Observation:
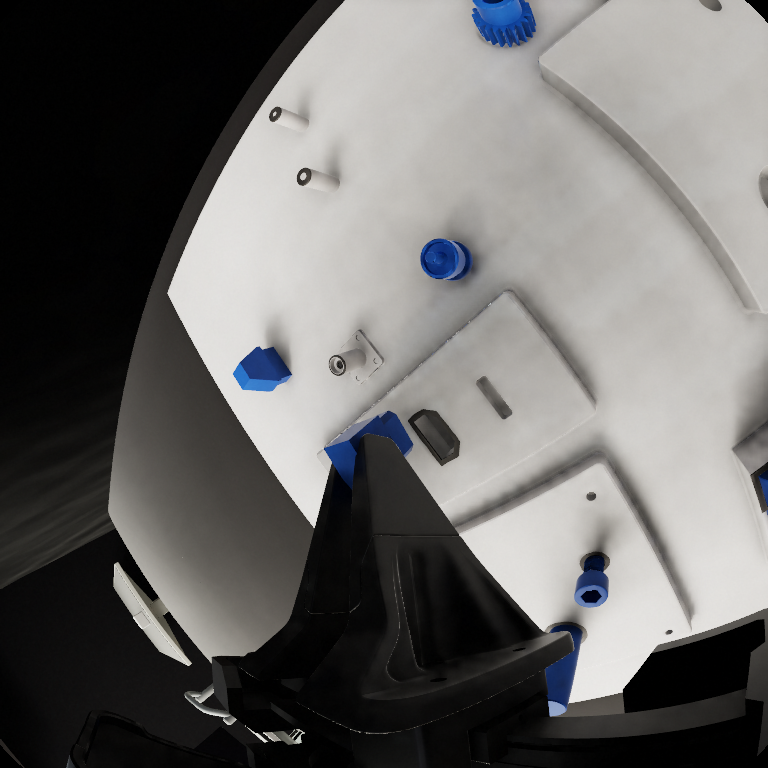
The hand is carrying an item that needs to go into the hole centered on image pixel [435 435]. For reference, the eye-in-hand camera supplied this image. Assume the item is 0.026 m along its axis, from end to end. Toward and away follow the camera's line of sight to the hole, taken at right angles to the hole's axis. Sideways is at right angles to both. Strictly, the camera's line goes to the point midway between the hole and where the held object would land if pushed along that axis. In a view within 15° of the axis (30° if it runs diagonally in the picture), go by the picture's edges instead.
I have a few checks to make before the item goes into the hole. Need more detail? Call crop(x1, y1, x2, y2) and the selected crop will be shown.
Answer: crop(360, 340, 500, 480)
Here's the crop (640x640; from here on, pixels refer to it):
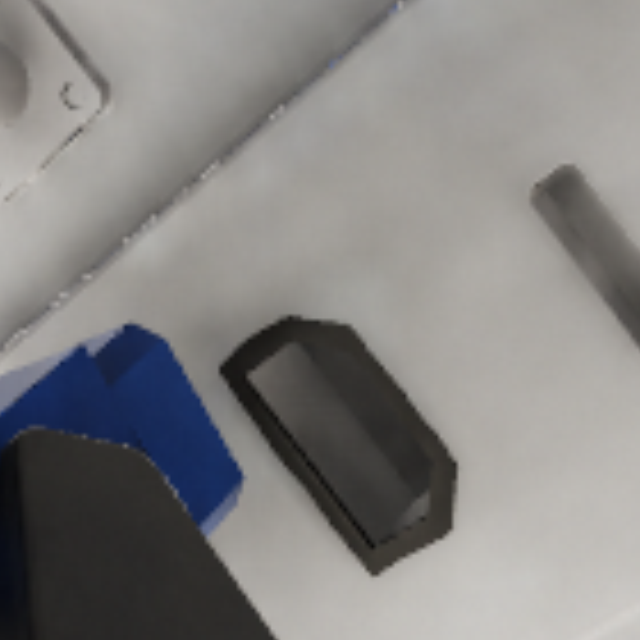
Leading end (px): (166, 421)
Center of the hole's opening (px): (345, 437)
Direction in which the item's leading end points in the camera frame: [0.52, -0.39, 0.76]
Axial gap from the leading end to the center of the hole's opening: 15.0 mm
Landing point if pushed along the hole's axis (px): (249, 356)

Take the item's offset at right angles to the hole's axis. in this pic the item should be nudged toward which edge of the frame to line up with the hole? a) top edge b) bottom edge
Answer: b

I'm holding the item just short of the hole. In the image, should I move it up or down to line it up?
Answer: down

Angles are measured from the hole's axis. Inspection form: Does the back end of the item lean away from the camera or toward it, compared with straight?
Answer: The back end leans 7.8° away from the camera.

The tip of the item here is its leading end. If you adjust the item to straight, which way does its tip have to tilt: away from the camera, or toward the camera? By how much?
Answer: Away from the camera, 7.8 degrees

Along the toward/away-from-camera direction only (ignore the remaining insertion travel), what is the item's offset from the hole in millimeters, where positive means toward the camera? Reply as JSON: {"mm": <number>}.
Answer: {"mm": -1.9}

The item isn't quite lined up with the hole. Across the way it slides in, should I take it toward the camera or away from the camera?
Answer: toward
